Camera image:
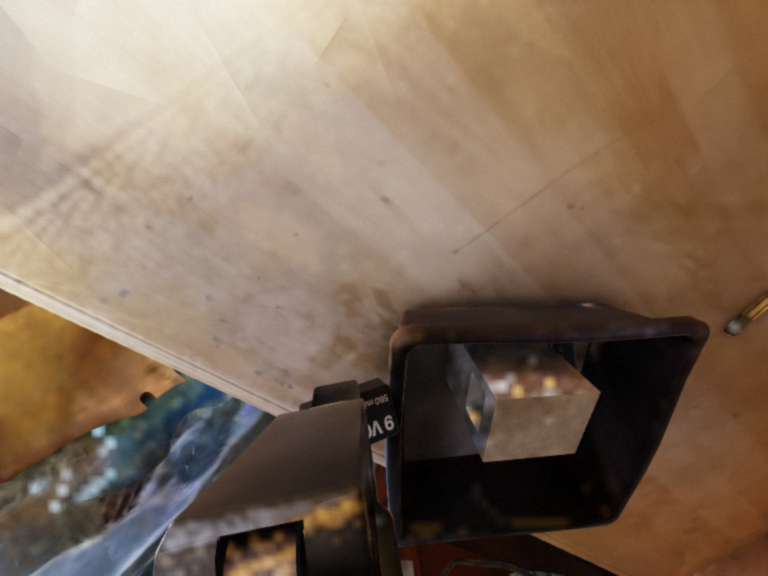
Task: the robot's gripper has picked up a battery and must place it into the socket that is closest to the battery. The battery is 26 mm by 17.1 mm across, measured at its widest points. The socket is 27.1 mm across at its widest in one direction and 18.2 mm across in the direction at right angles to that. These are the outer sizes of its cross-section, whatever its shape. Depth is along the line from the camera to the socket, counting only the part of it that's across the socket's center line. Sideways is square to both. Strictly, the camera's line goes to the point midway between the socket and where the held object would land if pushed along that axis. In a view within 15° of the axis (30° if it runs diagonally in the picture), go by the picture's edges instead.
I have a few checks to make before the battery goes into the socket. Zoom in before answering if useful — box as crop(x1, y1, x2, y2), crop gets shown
crop(310, 310, 520, 520)
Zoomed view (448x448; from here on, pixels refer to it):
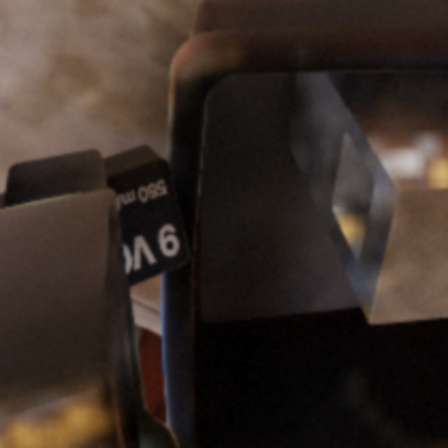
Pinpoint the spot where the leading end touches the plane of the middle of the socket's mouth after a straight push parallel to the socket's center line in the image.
(347, 186)
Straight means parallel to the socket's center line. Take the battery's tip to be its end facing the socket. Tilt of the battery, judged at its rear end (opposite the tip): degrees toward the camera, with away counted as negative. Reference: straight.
7°
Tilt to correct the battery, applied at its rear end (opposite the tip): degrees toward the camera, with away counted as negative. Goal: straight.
-7°
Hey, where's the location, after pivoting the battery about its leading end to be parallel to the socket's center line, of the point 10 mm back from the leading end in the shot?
(130, 202)
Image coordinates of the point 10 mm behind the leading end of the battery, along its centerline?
(132, 213)
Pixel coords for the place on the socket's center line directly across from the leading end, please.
(171, 208)
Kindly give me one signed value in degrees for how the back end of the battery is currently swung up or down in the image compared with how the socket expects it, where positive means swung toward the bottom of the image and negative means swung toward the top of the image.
+15°
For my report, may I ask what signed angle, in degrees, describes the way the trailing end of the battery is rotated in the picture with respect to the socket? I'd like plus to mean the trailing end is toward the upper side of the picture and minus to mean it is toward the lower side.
-15°
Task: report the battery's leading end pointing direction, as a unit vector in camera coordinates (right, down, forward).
[0.93, -0.22, 0.31]
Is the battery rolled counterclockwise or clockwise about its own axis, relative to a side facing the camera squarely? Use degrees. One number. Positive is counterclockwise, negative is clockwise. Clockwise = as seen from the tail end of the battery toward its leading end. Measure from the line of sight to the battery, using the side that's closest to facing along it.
-24
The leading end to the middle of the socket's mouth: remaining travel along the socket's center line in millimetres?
46.1 mm
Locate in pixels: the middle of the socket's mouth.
(351, 195)
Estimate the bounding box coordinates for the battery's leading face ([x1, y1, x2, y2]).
[148, 140, 193, 263]
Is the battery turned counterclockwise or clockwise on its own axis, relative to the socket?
counterclockwise
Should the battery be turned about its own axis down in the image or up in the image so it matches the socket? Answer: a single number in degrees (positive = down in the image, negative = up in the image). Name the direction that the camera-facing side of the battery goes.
24
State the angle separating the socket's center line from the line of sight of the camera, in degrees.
68 degrees
